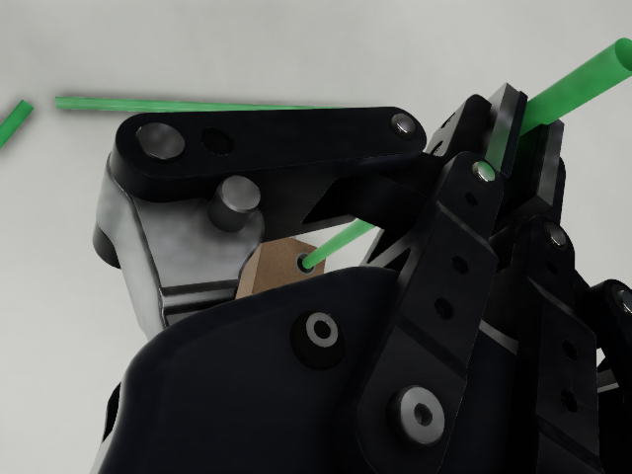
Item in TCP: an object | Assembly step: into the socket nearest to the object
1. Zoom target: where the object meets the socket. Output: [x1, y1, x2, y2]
[260, 200, 360, 300]
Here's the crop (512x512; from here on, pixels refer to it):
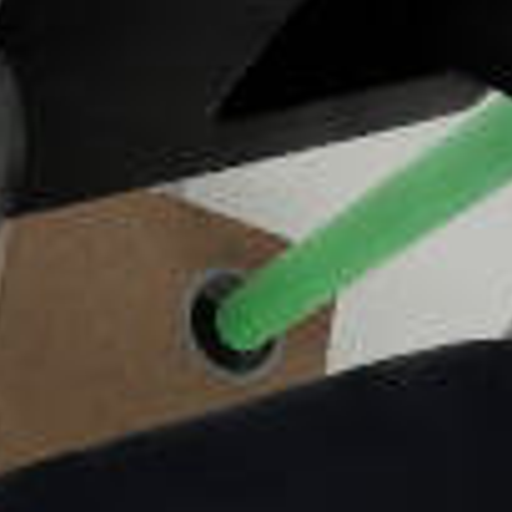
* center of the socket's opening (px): (233, 323)
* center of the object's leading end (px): (243, 321)
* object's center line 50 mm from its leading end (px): (358, 246)
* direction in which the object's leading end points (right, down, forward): [-0.28, 0.22, 0.93]
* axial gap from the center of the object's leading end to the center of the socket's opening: 2.5 mm
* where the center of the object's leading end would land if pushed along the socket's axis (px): (234, 325)

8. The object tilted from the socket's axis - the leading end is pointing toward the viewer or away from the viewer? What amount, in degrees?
away, 15°

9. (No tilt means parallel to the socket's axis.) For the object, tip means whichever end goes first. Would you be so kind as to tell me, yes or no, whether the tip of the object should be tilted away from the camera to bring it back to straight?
No
